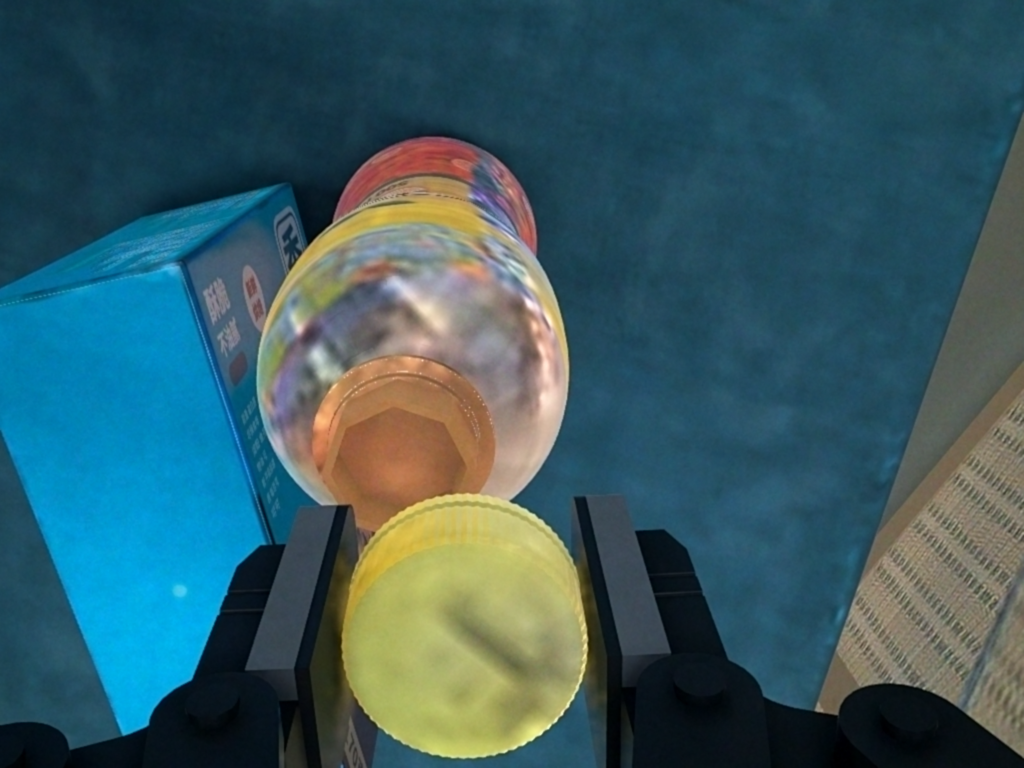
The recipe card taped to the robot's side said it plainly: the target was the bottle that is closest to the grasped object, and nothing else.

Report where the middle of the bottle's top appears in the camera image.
[398, 470]

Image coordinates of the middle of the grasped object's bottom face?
[465, 601]

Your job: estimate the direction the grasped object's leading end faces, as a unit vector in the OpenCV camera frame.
[-0.02, -0.25, 0.97]

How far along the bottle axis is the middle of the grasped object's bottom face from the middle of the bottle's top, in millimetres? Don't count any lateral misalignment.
35.4 mm

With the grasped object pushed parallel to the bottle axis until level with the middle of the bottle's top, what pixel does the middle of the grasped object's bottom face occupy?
[470, 493]

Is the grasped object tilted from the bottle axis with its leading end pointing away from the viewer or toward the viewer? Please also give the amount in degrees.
away, 3.0°

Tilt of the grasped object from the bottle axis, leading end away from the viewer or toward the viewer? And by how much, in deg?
away, 3.0°

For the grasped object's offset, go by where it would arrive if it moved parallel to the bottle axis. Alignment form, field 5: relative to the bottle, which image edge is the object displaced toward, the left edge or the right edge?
Right edge

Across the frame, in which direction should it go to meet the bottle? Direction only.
left

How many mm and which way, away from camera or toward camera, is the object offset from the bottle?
2.4 mm away from the camera.
